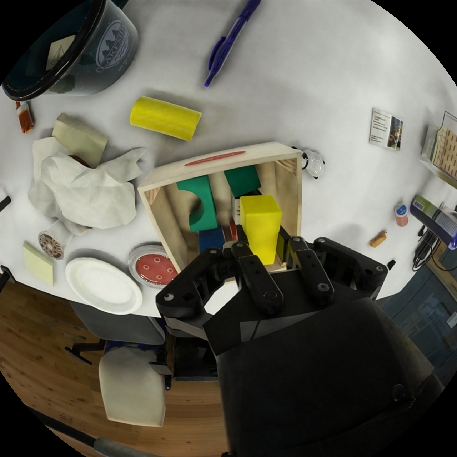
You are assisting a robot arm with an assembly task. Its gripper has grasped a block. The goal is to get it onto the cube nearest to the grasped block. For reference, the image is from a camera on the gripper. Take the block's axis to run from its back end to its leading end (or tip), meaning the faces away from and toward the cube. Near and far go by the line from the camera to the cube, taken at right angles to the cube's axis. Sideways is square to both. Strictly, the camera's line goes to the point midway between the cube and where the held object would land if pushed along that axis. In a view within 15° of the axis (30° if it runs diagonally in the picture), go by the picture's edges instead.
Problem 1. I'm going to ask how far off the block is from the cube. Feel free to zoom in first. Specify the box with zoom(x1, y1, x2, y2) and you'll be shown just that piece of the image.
zoom(180, 170, 280, 270)
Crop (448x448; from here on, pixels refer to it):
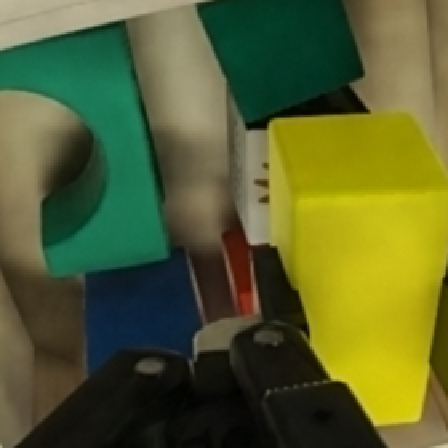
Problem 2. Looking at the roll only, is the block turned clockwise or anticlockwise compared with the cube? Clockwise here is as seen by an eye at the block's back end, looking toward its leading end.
Anticlockwise
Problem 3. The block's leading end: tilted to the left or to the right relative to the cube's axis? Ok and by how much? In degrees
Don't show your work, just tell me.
6 degrees right
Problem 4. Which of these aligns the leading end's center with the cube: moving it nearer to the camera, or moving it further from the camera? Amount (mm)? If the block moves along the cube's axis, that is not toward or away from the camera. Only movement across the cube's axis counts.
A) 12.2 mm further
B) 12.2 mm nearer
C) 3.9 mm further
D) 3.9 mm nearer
D
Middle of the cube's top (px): (312, 184)
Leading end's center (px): (337, 236)
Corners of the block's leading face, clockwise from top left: (267, 118), (413, 110), (391, 331), (271, 342)
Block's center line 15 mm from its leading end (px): (349, 280)
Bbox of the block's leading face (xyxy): [267, 110, 413, 342]
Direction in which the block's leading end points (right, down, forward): [-0.06, -0.62, 0.78]
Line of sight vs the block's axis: 38 degrees
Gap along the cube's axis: 16.8 mm
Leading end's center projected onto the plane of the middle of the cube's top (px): (318, 197)
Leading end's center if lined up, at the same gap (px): (330, 223)
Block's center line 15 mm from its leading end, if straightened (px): (355, 276)
